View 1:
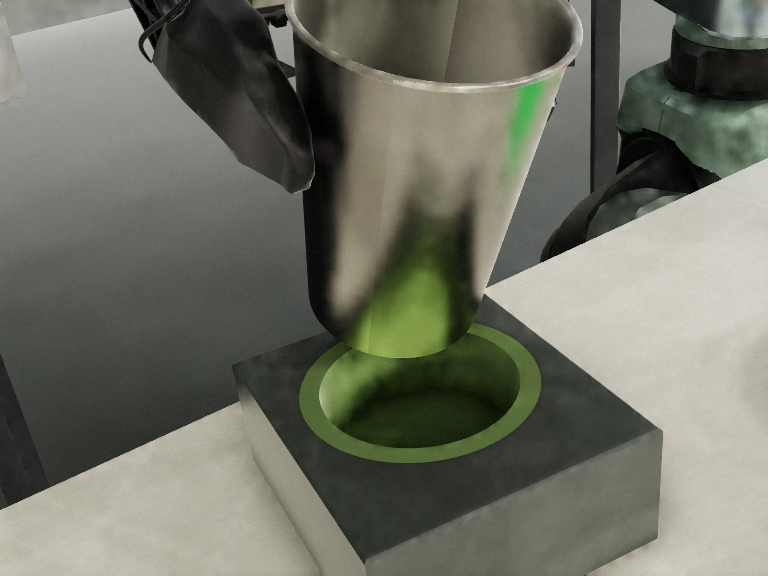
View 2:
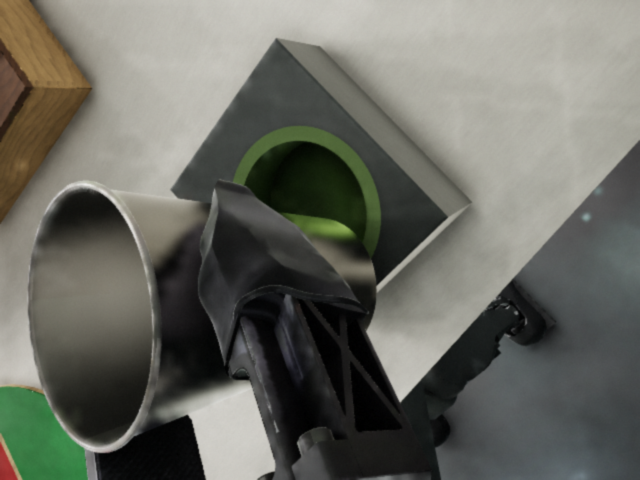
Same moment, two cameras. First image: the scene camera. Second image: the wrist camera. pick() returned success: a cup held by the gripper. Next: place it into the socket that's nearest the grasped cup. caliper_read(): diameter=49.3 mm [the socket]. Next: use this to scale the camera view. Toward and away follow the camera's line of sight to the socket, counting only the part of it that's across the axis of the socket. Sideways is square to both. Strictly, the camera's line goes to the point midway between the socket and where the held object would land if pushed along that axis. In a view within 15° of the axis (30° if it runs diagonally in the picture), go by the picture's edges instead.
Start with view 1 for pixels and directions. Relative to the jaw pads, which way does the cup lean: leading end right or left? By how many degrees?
left, 1 degree

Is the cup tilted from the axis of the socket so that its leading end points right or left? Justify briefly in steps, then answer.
Leading end at [392, 298]
50 mm back along its center line: [415, 139]
If it were straight, that would be at [371, 117]
The difference has a component of 40.9 px right
At about 4.3 px/mm, that's 40.9 / 4.3 = 9.5 mm
Its back end leans asin(9.5 / 50) = 11° that way, so its leading end points left
So: left

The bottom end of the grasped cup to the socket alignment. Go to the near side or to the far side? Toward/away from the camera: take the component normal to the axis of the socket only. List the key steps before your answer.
View 1: leading end at [392, 298], socket at [418, 382]
View 2: leading end at [324, 285], socket at [300, 212]
Let g be the gap along the axis, d the offset away from view 1's camera, and s the offset to the right in view 1
s ≈ -4.2 mm
In view 1 it looks 22.8 mm out along the axis: 0.81 g + 0.58 d + 0.01 s = 22.8
In view 2 it looks 25.2 mm across the axis (down is positive): 1.0 d + 0.05 s = 25.2
Solving: g = 10.0 mm, d = 25.4 mm
So: near side

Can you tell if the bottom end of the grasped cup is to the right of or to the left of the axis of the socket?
left

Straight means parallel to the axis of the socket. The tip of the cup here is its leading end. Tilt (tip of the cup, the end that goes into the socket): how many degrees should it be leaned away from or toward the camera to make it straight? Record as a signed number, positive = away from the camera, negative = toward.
-14°

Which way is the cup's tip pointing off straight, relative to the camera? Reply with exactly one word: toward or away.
away

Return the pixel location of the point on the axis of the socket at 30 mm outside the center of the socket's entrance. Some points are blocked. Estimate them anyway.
[407, 276]

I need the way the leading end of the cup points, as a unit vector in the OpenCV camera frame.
[-0.10, 0.73, 0.68]

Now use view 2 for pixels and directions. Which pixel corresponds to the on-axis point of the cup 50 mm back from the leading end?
[199, 301]

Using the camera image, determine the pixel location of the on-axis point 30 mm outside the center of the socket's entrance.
[252, 228]

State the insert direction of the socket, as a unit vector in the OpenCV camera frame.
[0.45, -0.20, 0.87]

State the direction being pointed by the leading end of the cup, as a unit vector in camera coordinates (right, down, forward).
[0.67, -0.02, 0.74]

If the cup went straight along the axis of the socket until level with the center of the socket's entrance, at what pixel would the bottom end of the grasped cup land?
[337, 278]

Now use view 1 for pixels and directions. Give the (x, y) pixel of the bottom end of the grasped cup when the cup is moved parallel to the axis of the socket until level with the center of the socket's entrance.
[396, 329]

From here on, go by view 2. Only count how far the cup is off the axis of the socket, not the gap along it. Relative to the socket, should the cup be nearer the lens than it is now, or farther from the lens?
Farther

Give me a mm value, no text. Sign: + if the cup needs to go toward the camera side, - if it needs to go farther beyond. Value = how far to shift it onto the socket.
-2.4
